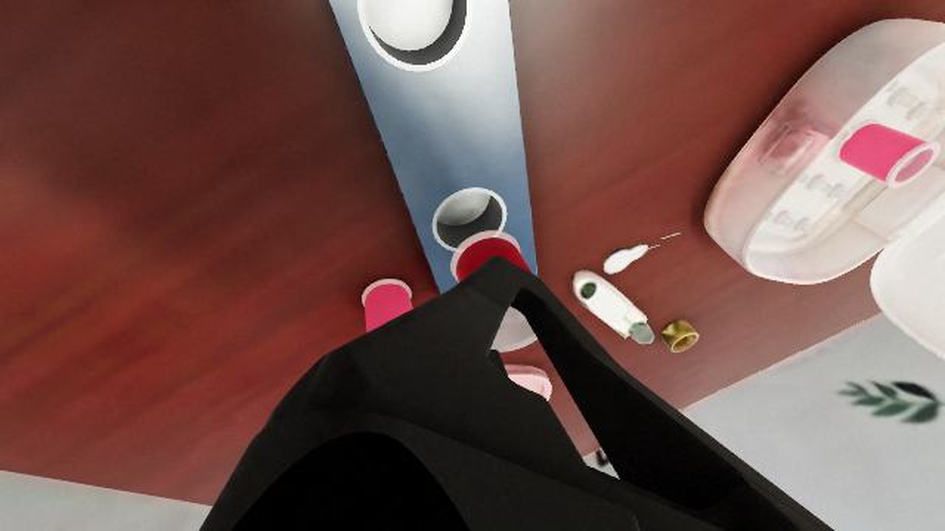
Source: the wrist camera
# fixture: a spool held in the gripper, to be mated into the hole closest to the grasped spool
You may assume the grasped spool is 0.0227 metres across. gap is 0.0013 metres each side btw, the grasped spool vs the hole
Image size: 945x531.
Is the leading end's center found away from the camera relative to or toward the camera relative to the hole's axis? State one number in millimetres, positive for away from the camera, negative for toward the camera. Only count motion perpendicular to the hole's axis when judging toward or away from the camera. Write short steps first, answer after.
Leading end at (485, 259), hole at (470, 222)
Gap along the axis ≈ 25.2 mm
Pushed straight in, it lands at (464, 214)
Its miss has a component of 8.6 px toward the camera
Scale that way ≈ 2.18 px/mm
Offset = 8.6 / 2.18 = 3.9 mm
So: -3.9
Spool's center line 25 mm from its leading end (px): (512, 317)
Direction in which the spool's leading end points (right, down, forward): [-0.27, -0.65, 0.72]
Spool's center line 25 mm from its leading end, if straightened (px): (512, 318)
